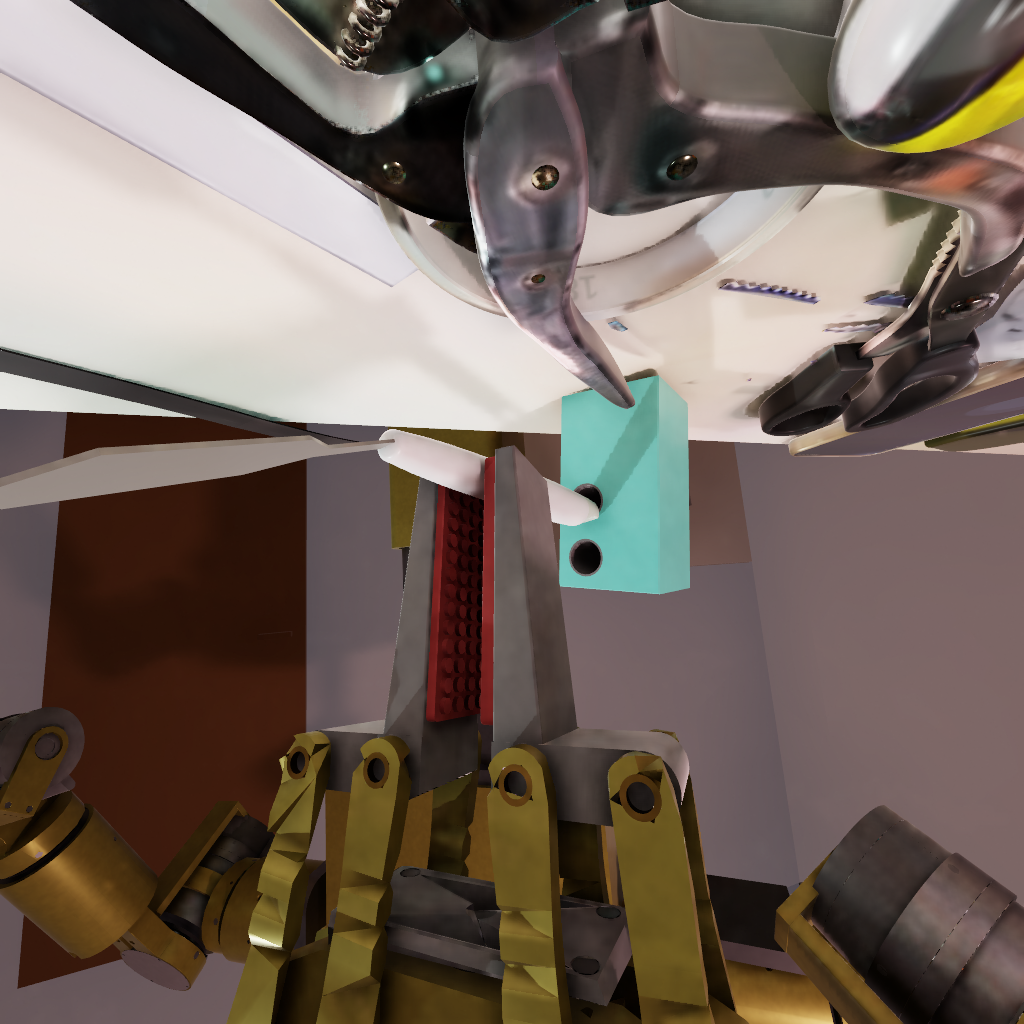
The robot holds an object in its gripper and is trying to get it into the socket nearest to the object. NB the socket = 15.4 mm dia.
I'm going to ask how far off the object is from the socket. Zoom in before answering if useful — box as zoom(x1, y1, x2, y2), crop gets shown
zoom(470, 470, 620, 620)
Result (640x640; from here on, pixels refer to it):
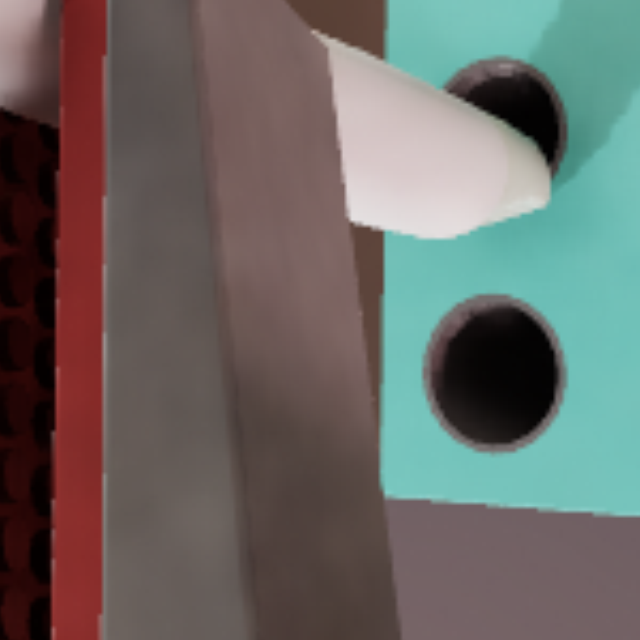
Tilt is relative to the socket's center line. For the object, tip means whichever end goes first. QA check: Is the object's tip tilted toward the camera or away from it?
The tip is tilted 11.8° away from the camera.
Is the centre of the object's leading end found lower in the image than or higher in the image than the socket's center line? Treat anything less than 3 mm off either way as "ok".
Lower
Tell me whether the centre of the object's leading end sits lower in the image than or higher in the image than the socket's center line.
Lower
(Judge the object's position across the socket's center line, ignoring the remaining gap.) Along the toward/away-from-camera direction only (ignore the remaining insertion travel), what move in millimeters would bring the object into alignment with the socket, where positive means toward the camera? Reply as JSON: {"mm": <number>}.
{"mm": -3.0}
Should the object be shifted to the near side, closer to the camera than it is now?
No
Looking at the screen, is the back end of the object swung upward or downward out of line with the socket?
upward
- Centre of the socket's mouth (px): x=494, y=135
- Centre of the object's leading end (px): x=505, y=191
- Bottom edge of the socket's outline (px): x=481, y=204
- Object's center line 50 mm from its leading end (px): x=349, y=139
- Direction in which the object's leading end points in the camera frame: [0.42, 0.09, 0.90]
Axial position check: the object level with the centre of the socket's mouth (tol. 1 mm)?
Yes
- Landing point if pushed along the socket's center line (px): x=508, y=191
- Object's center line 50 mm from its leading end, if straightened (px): x=239, y=149
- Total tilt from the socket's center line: 12.2°
